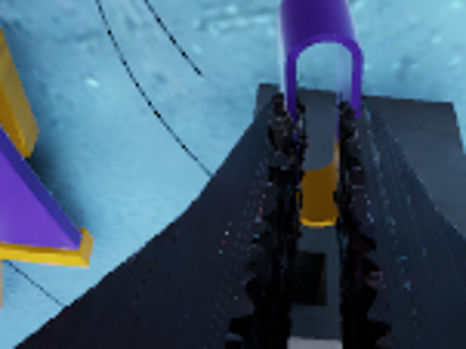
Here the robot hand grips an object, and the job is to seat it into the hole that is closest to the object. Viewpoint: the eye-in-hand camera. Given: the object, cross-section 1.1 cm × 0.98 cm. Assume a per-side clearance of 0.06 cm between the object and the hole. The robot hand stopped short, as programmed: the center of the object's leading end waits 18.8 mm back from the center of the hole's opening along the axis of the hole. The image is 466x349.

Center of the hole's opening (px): (295, 276)
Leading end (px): (317, 200)
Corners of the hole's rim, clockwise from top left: (266, 247), (326, 253), (326, 306), (261, 300)
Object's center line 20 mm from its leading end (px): (317, 118)
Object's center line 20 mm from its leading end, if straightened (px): (334, 111)
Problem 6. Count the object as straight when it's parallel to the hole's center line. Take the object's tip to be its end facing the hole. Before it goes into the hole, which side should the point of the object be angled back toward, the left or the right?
It should be angled back toward the left.
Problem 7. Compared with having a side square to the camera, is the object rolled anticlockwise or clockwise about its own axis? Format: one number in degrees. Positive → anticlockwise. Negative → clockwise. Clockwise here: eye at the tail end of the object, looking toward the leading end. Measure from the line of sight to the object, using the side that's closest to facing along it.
8
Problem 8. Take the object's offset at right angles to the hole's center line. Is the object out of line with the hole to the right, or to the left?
right
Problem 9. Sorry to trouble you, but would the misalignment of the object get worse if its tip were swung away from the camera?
Yes
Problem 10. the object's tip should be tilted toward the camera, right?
yes
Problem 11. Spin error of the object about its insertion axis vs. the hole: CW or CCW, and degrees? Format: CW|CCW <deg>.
CCW 9
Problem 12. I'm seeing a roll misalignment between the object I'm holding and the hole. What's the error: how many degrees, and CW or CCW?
9° CCW
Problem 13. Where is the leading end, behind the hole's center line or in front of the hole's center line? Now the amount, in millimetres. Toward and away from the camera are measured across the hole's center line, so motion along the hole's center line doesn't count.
2.9 mm behind
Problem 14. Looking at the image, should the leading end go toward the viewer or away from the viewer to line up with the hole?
Toward
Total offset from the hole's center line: 3.2 mm
